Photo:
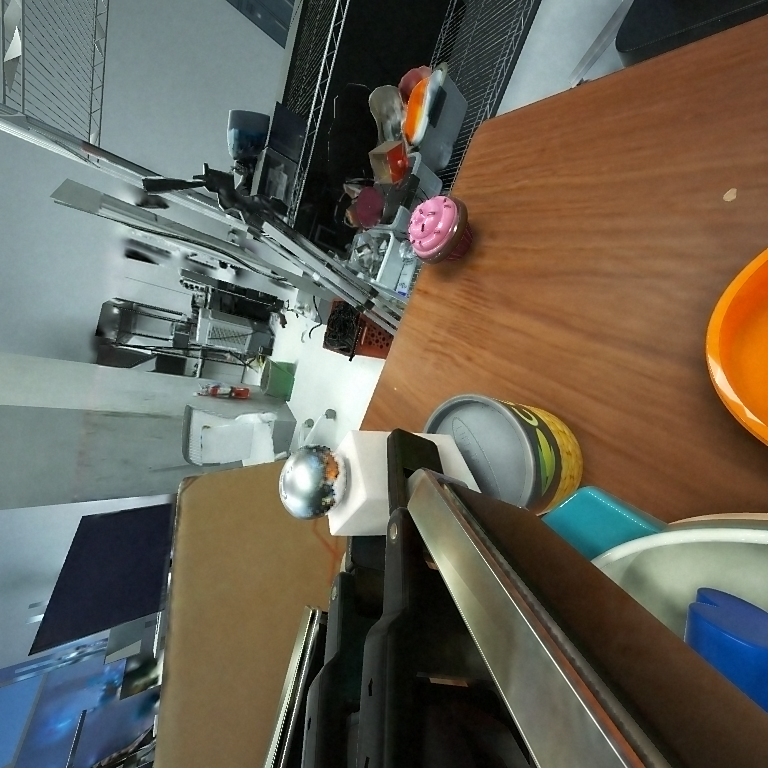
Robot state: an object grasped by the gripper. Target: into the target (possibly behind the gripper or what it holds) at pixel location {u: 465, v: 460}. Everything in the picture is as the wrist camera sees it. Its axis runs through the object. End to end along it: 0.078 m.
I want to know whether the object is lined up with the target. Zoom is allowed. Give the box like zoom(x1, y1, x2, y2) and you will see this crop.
zoom(270, 360, 660, 750)
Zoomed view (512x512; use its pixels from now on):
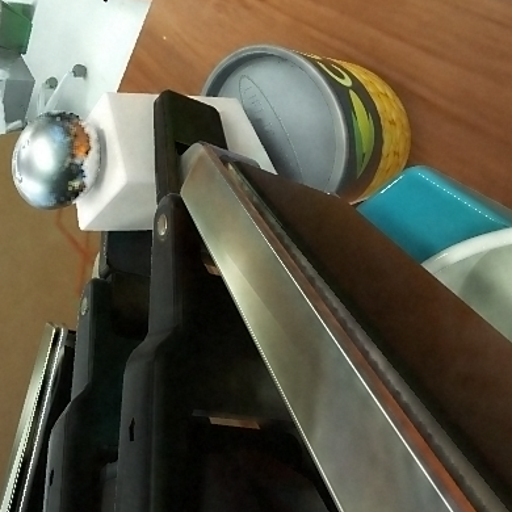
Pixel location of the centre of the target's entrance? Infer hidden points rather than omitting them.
x=256, y=131
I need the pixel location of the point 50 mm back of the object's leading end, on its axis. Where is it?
x=110, y=159
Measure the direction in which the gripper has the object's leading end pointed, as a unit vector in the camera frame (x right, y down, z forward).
[0.83, 0.21, 0.52]
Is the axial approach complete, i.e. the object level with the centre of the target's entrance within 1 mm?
no
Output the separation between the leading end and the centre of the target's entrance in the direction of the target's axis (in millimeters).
8.0 mm
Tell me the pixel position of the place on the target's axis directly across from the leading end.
x=242, y=131
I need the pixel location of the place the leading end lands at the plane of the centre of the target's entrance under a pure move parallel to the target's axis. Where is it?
x=243, y=161
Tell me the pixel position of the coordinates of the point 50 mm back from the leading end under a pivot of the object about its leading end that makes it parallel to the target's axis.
x=114, y=177
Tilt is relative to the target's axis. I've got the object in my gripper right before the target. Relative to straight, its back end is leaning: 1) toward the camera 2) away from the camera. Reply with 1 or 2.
2
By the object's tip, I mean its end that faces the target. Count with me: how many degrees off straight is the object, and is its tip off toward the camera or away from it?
3 degrees, toward the camera.
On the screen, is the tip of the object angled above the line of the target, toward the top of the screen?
No
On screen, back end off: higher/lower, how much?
Higher, 6°
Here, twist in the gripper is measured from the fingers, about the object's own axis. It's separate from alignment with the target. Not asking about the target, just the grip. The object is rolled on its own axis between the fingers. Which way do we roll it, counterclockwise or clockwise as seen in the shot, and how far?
Counterclockwise, 3°
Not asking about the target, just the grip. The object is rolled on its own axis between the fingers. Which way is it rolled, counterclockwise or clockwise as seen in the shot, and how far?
Clockwise, 3°
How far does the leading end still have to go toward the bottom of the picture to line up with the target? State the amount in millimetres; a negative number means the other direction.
-10.6
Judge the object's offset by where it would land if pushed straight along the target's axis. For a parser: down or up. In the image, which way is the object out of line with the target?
down
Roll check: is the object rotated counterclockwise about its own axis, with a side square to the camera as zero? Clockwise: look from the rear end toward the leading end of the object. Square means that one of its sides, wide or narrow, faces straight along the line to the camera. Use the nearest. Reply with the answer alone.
yes
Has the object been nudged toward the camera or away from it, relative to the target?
Away from it
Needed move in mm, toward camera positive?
8.4 mm
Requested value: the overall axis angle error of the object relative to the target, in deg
6°
